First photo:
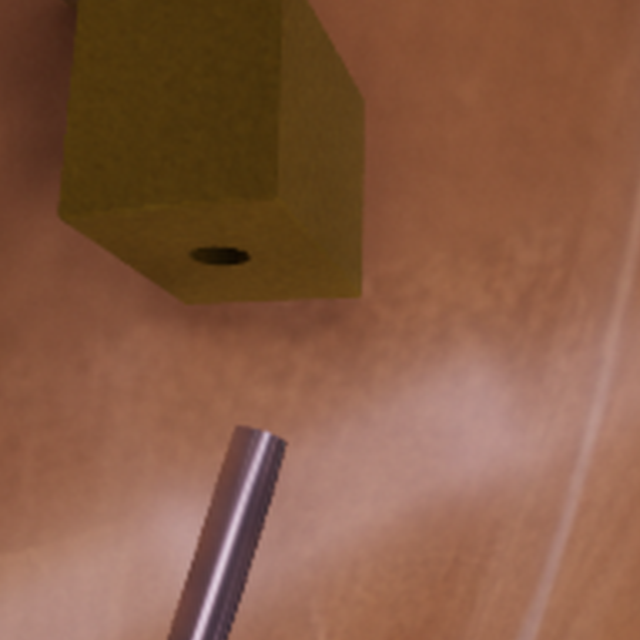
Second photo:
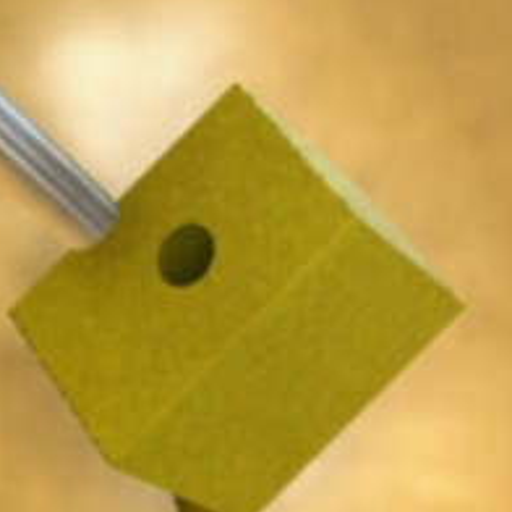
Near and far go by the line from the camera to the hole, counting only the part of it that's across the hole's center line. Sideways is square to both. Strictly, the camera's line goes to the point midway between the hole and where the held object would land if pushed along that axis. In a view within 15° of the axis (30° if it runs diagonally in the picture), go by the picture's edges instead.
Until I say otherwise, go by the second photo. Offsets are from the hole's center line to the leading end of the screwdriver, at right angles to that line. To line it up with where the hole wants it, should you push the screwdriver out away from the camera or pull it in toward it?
Push out
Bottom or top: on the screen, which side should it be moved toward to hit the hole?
top
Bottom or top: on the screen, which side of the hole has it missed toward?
bottom
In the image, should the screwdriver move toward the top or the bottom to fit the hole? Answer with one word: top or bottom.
top
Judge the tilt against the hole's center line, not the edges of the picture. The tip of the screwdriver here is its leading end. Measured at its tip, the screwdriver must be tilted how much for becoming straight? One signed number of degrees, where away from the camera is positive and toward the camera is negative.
+11°
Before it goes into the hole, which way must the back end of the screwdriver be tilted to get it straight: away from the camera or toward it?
The back end must be tilted 11° toward the camera.
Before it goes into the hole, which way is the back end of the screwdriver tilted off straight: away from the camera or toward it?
The back end is tilted 11° away from the camera.
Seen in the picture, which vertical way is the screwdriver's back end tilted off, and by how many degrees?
Up, 8°
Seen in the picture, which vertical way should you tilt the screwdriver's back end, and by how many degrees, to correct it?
Down, 8°
